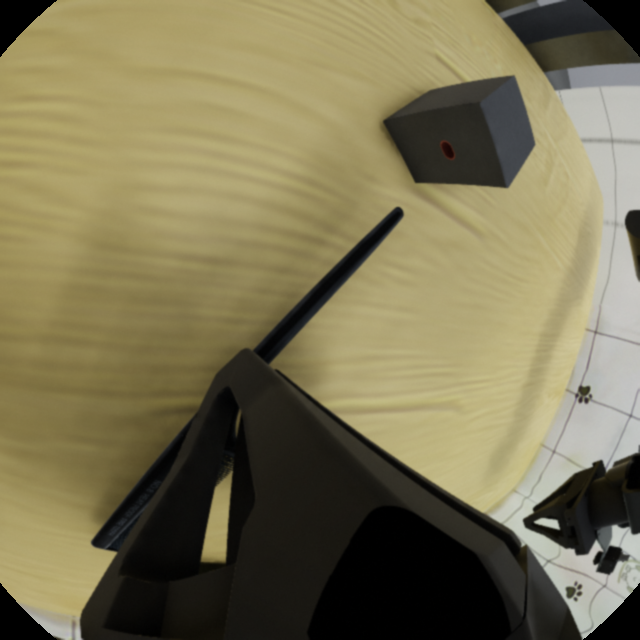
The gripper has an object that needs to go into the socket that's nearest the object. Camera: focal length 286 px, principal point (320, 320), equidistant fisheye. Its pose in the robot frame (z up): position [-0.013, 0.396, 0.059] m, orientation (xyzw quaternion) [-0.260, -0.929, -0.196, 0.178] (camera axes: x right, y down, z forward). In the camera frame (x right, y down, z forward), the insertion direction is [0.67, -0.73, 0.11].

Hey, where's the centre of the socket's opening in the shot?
(447, 150)

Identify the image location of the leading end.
(401, 209)

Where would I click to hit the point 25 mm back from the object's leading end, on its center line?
(351, 261)

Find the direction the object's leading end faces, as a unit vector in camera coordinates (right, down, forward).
[0.69, -0.72, 0.05]

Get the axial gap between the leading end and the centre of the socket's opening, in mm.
34

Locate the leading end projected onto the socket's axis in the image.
(397, 199)

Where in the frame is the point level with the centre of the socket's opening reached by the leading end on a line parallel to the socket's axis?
(450, 160)

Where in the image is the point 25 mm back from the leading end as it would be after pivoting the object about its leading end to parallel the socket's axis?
(353, 260)

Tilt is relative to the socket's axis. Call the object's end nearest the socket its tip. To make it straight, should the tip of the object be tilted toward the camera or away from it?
The tip should be tilted 3° away from the camera.

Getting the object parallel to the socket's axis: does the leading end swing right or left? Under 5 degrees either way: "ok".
ok

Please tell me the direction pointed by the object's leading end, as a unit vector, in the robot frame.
[-0.96, -0.26, 0.05]

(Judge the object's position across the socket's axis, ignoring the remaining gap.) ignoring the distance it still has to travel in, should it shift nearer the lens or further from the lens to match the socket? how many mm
nearer the lens, 3 mm

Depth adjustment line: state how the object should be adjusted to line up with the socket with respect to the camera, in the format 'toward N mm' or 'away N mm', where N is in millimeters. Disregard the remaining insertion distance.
toward 3 mm

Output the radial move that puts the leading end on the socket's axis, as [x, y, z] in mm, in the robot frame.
[1.1, -4.2, 1.1]

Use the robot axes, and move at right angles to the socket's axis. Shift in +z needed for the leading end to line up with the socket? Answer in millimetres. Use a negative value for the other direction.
1
